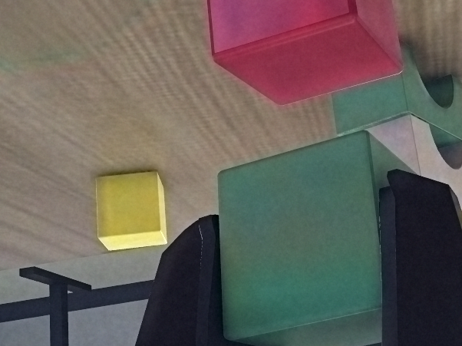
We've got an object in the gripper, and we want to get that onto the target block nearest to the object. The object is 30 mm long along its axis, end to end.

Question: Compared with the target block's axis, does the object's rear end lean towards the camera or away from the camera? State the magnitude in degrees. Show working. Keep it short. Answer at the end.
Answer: Leading end at (325, 174)
20 mm back along its center line: (336, 279)
If it were straight, that would be at (340, 280)
The difference has a component of 1.7 px towards the camera
At about 0.89 px/mm, that's 1.7 / 0.89 = 1.9 mm
Its rear end leans asin(1.9 / 20) = 5° that way, so its leading end points away from the camera
Answer: Towards, 5°

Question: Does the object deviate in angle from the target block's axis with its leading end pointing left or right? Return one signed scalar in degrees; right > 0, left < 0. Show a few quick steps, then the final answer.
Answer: Leading end at (325, 174)
20 mm back along its center line: (336, 279)
If it were straight, that would be at (340, 280)
The difference has a component of 3.5 px left
At about 5.66 px/mm, that's 3.5 / 5.66 = 0.6 mm
Its rear end leans asin(0.6 / 20) = 2° that way, so its leading end points right
Answer: 2

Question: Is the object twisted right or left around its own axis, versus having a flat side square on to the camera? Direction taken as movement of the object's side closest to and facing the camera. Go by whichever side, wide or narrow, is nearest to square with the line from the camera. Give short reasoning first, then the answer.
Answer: Across its leading end, its midline runs from (257, 192) to (398, 154)
Square to the camera, that would run from (247, 182) to (403, 166)
So it's rolled about 24° left
Answer: Left

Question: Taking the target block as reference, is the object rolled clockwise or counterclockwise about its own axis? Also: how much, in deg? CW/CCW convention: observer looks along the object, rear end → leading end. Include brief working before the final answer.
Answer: Across its leading end, its midline runs from (257, 192) to (398, 154)
Matched to the target block, that would run from (255, 191) to (399, 155)
So it's rolled about 3° counterclockwise
Answer: Counterclockwise, 3°
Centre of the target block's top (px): (313, 68)
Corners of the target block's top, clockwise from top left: (209, 62), (356, 18), (406, 74), (279, 108)
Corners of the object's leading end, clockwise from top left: (214, 169), (366, 126), (425, 178), (294, 212)
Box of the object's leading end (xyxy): [214, 126, 425, 212]
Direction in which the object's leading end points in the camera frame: [-0.12, -0.91, 0.41]
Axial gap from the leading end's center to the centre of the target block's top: 21.7 mm
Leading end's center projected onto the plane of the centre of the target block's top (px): (311, 68)
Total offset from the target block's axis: 0.4 mm
